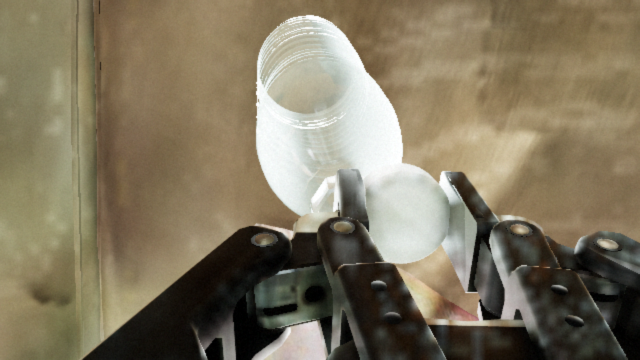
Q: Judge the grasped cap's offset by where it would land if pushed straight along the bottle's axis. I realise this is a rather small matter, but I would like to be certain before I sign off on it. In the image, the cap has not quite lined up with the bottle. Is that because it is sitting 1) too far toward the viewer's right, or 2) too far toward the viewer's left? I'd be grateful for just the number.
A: 1

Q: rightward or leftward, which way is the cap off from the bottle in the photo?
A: rightward

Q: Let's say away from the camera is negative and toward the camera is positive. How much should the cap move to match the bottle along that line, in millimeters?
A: -0.7 mm

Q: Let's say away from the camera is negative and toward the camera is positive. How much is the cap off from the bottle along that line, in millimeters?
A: +0.7 mm

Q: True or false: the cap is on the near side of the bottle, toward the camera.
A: True

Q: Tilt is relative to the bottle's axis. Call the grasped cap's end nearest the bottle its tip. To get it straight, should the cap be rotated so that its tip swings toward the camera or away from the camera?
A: Toward the camera

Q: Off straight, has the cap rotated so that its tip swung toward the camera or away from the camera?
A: Away from the camera
